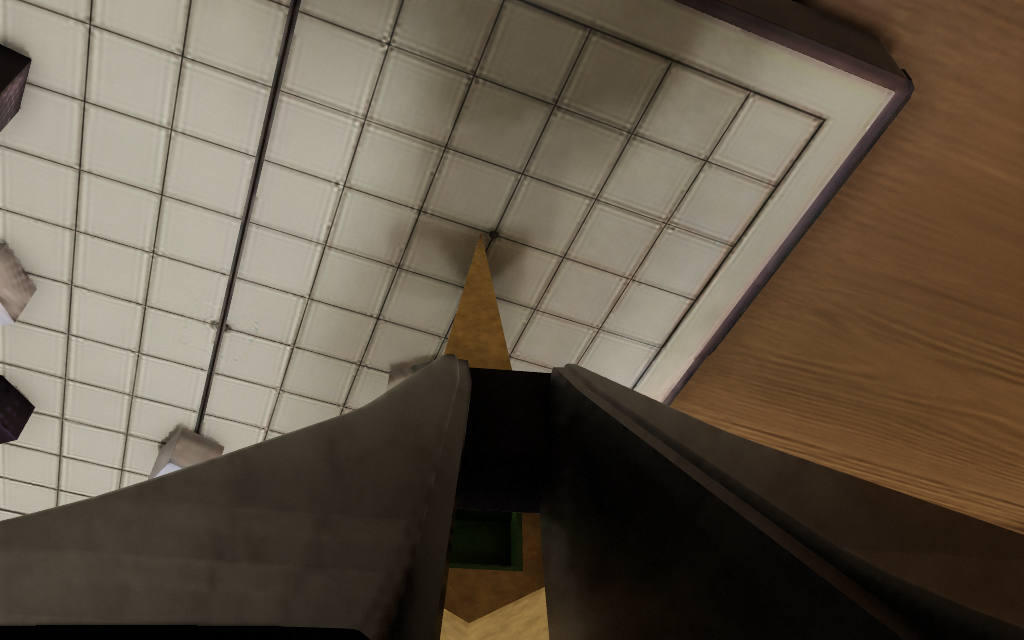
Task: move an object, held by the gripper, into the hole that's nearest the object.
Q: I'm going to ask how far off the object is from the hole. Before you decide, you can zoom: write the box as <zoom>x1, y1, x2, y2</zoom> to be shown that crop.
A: <zoom>300, 220, 720, 640</zoom>
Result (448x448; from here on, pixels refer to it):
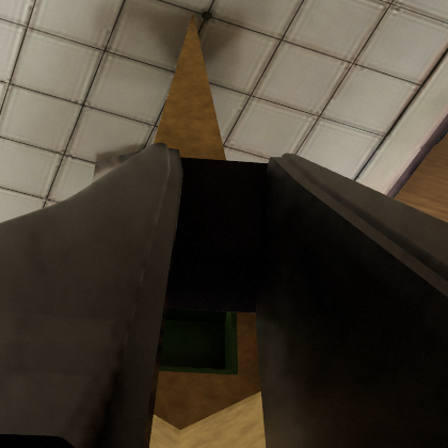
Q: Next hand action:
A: Tilt the object's rear end 2° away from the camera, pivoting on its leading end. Shift the object 2.0 mm left and 4.6 mm away from the camera. Then guide it straight in.
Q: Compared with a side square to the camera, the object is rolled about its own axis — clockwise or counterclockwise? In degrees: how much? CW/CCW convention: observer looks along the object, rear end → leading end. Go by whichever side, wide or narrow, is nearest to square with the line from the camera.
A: Counterclockwise, 8°
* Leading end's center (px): x=209, y=268
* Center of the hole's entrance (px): x=183, y=326
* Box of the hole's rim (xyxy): [132, 286, 231, 369]
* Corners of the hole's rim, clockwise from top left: x=138, y=286, x=230, y=291, x=231, y=369, x=132, y=364
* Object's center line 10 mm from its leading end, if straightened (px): x=219, y=204
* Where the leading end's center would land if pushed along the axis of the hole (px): x=195, y=362
